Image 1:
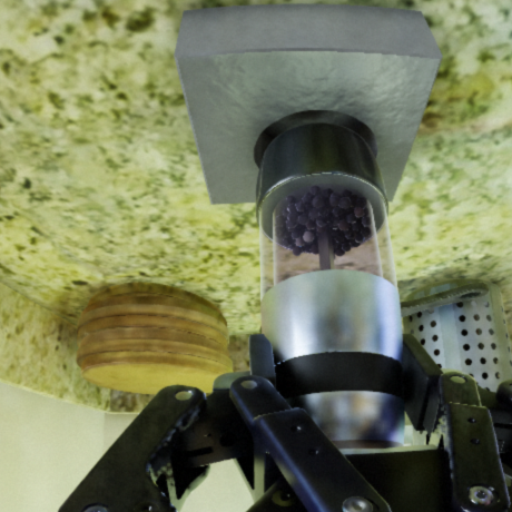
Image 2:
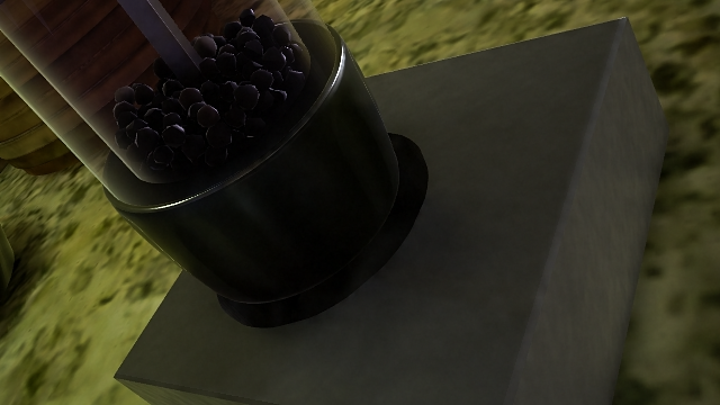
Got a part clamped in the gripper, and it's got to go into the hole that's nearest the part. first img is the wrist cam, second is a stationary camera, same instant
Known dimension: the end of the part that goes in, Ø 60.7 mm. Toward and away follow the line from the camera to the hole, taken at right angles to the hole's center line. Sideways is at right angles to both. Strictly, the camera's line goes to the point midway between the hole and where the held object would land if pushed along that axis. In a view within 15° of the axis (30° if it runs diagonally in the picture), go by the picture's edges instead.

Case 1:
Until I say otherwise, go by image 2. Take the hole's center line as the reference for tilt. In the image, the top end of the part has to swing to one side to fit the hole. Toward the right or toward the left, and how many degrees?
Toward the left, 3°
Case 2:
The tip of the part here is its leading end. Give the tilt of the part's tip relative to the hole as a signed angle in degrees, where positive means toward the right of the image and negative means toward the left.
-3°
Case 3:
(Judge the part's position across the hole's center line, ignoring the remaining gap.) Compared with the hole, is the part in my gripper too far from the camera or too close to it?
It's too far from the camera.
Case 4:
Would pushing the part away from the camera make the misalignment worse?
Yes
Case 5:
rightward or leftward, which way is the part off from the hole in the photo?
leftward
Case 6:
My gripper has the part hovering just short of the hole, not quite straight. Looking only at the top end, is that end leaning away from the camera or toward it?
Toward the camera.
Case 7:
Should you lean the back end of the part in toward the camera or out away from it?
away
